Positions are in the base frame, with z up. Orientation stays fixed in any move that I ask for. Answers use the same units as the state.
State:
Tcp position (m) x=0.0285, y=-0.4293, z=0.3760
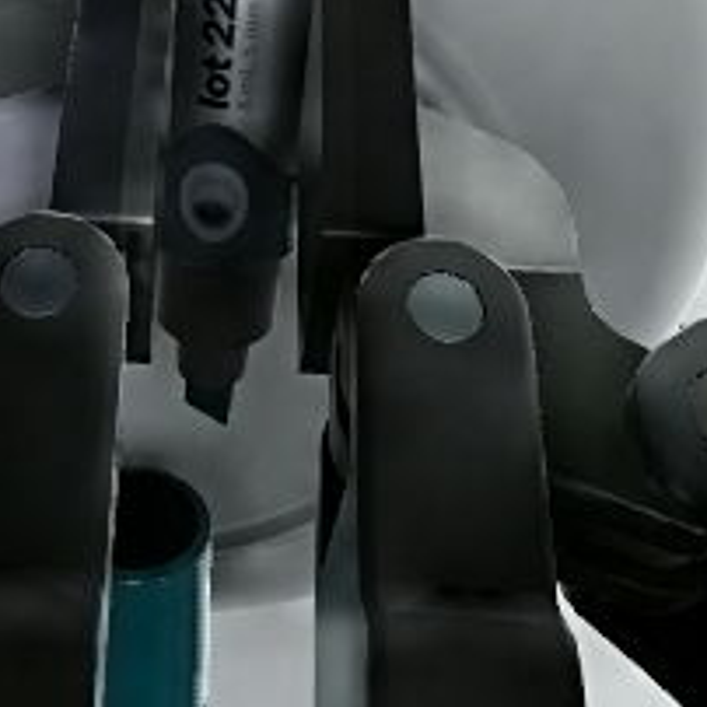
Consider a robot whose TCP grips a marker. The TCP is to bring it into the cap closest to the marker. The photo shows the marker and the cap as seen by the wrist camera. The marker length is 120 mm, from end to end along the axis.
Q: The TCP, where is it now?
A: x=0.0285, y=-0.4293, z=0.3760
